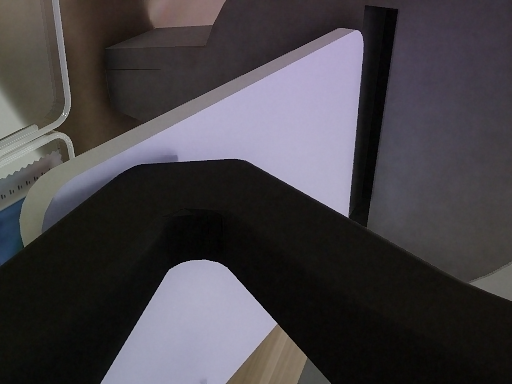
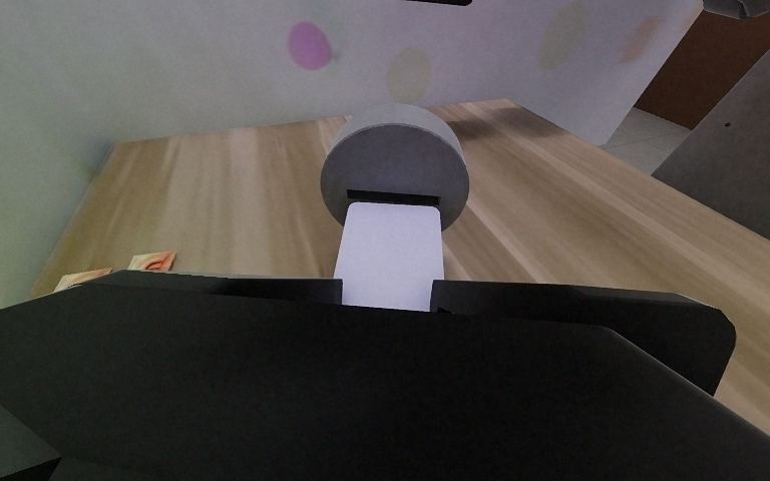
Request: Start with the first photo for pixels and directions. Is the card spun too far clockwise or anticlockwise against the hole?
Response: anticlockwise

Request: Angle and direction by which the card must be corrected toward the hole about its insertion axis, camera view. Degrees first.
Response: 2° clockwise

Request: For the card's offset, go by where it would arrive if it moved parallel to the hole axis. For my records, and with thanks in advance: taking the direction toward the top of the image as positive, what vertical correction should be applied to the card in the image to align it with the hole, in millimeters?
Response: +1 mm

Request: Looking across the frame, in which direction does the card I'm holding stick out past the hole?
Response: To the left.

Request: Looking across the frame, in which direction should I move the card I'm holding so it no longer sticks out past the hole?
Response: To the right.

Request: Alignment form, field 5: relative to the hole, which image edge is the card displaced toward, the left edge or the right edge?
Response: Left edge

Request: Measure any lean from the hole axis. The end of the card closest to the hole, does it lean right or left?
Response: It leans right.
